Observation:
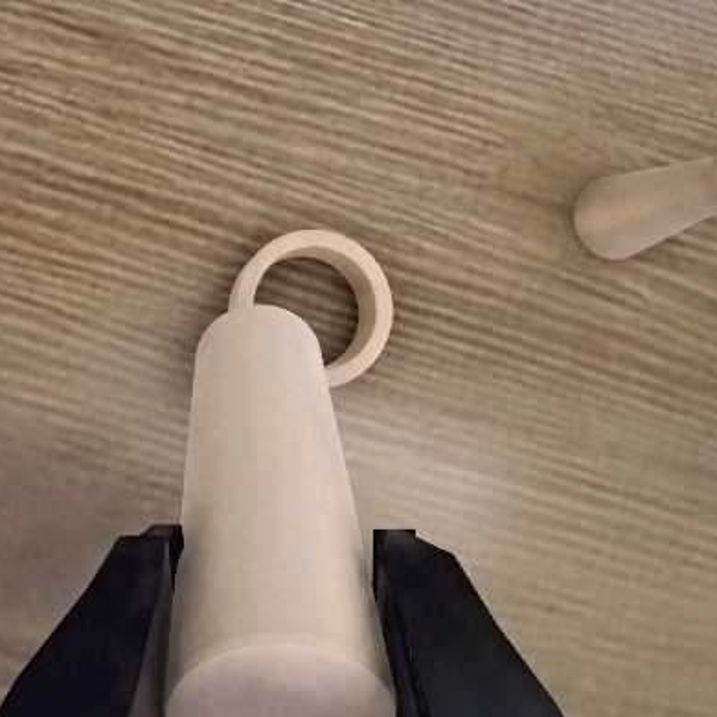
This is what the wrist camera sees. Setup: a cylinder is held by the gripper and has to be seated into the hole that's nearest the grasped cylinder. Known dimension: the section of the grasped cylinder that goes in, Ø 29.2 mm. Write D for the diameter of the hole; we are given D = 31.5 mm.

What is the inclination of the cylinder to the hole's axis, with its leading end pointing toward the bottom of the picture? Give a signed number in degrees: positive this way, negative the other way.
-31.1
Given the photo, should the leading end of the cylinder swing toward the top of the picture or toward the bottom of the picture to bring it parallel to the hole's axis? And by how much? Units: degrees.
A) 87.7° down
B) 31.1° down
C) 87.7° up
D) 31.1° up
B
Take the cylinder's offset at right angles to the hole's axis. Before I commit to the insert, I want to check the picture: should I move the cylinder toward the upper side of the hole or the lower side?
Move it toward the upper side in the picture.
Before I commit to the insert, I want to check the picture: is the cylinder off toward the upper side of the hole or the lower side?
It's off toward the lower side in the picture.
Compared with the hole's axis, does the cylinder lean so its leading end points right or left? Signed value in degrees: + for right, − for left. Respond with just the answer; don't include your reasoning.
6.4
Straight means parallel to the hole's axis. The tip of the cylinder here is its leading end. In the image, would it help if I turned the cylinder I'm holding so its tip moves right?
No
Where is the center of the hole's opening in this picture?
[315, 308]
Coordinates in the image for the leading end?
[258, 360]
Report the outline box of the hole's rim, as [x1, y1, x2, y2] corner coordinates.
[253, 246, 376, 370]
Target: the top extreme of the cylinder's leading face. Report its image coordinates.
[258, 303]
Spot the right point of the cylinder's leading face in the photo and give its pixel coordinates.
[320, 363]
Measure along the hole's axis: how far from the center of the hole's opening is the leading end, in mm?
Unclear when looking along the axis: probably 0 to 15 mm. A look from the side would help.
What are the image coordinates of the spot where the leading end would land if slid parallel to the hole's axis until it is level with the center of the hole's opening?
[250, 361]
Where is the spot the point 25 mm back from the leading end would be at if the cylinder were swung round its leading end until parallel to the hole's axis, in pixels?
[278, 357]
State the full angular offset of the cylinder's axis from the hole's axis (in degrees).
31.9
